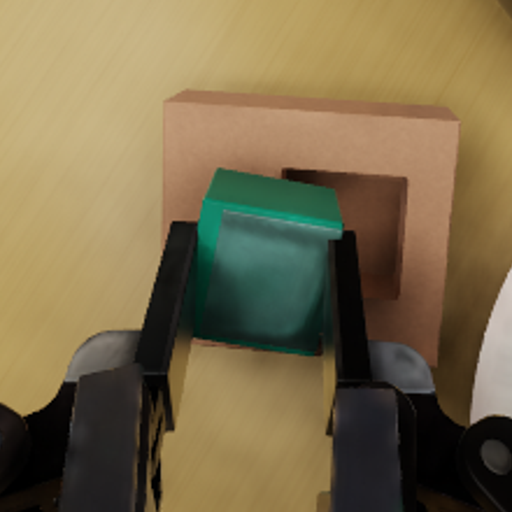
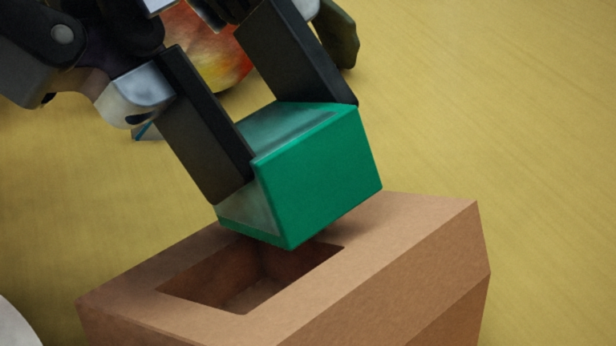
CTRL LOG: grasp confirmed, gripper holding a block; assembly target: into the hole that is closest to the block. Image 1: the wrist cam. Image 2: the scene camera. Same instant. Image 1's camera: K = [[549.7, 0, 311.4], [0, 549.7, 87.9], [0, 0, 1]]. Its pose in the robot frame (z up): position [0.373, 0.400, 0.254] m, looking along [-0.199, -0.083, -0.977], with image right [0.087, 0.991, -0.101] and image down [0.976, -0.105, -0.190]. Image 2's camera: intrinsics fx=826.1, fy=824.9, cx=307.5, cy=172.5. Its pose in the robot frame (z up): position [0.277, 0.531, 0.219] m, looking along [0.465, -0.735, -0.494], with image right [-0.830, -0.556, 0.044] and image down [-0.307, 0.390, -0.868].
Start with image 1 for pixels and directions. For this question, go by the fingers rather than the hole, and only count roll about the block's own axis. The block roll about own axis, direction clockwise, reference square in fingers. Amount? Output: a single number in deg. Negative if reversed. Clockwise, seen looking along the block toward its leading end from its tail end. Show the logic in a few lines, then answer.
Across its leading end, its midline runs from [205, 225] to [322, 246]
Square in the fingers, that would run from [204, 234] to [324, 238]
So it's rolled about 8° clockwise
Final answer: 8
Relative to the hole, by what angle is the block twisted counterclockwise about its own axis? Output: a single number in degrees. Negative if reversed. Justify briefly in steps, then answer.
Across its leading end, its midline runs from [205, 225] to [322, 246]
Matched to the hole, that would run from [204, 234] to [324, 238]
So it's rolled about 9° clockwise
Final answer: -9
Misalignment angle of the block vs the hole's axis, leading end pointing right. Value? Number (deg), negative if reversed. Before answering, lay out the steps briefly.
Leading end at [264, 236]
20 mm back along its center line: [261, 270]
If it were straight, that would be at [252, 270]
The difference has a component of 9.2 px right
At about 4.1 px/mm, that's 9.2 / 4.1 = 2.2 mm
Its tail end leans asin(2.2 / 20) = 6° that way, so its leading end points left
Final answer: -6
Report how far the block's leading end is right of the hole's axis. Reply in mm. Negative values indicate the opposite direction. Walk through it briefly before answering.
Leading end at [264, 236], hole at [340, 234]
Gap along the axis ≈ 8.0 mm
Pushed straight in, it lands at [268, 225]
Its miss has a component of 72.7 px left
Scale that way ≈ 3.42 px/mm
Offset = 72.7 / 3.42 = 21.3 mm
Final answer: -21.3
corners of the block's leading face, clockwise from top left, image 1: [216, 166], [335, 188], [310, 303], [194, 283]
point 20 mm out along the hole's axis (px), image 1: [339, 267]
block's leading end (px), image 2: [300, 208]
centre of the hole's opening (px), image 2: [248, 268]
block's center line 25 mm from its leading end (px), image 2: [270, 127]
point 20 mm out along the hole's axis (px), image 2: [227, 199]
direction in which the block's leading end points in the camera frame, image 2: [0.31, 0.87, 0.38]
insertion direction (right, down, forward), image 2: [0.24, 0.92, 0.31]
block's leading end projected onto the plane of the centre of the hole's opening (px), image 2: [307, 234]
